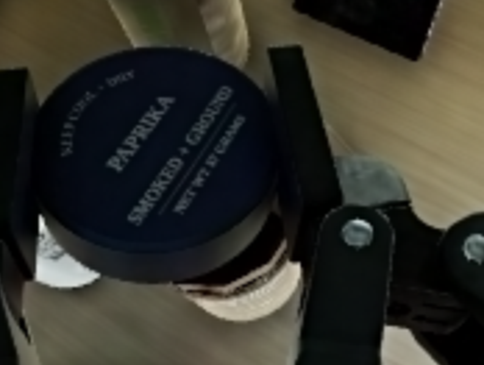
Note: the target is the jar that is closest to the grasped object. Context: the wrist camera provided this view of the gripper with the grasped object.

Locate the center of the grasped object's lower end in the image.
(155, 174)

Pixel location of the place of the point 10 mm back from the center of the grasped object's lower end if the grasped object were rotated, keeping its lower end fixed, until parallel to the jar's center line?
(144, 159)

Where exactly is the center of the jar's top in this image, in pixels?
(207, 196)

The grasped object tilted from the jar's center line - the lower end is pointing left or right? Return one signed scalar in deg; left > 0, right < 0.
+10

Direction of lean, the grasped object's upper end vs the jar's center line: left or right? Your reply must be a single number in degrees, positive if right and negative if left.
+10

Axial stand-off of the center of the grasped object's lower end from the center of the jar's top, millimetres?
24.3 mm

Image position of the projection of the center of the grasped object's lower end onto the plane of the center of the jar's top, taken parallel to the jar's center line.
(178, 203)

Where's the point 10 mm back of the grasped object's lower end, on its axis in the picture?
(152, 146)

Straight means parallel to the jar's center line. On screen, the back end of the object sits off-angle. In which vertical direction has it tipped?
Up

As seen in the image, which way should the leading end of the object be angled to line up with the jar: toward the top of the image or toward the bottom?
top

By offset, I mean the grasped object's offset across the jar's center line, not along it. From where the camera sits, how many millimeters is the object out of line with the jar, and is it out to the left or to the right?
7.0 mm, to the left

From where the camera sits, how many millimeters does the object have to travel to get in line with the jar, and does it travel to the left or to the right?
7.0 mm, to the right
